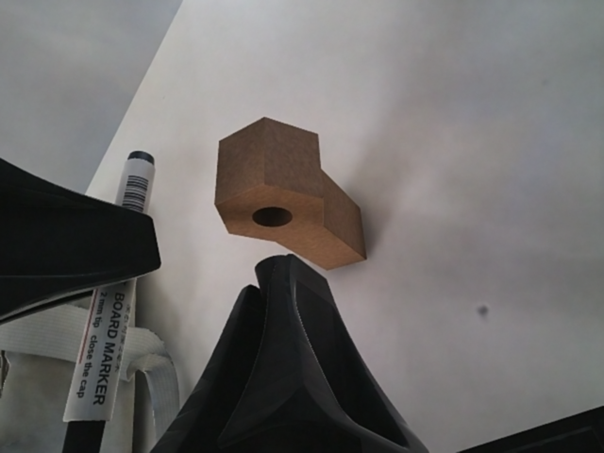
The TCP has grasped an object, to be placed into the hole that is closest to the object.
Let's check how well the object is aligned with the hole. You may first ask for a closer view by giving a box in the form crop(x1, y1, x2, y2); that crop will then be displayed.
crop(220, 200, 320, 300)
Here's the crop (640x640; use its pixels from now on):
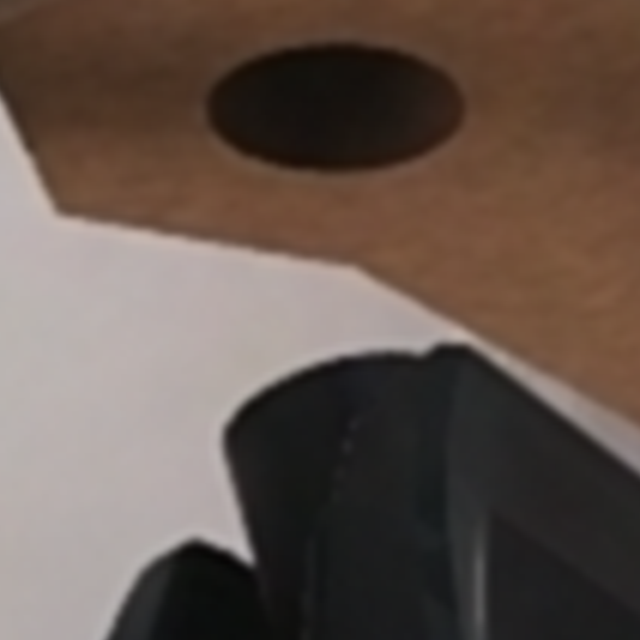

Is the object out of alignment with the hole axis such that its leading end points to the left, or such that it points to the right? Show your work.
Leading end at (337, 411)
10 mm back along its center line: (382, 560)
If it were straight, that would be at (338, 570)
The difference has a component of 43.9 px to the right
At about 17.2 px/mm, that's 43.9 / 17.2 = 2.6 mm
Its rear end leans asin(2.6 / 10) = 15° that way, so its leading end points to the left
Answer: Left

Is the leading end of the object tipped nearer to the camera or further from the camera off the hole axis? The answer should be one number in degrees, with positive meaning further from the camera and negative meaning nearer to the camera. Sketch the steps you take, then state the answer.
If it were straight, the object would be seen about 67° from end-on
It's seen about 64° from end-on
Its rear end leans 67 - 64 = 3° nearer to the camera, so its leading end points further from the camera
Answer: 3
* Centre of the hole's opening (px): (336, 111)
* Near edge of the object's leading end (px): (334, 355)
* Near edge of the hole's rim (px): (336, 43)
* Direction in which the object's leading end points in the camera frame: [-0.30, -0.82, 0.49]
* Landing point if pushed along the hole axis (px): (334, 110)
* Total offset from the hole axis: 0.1 mm
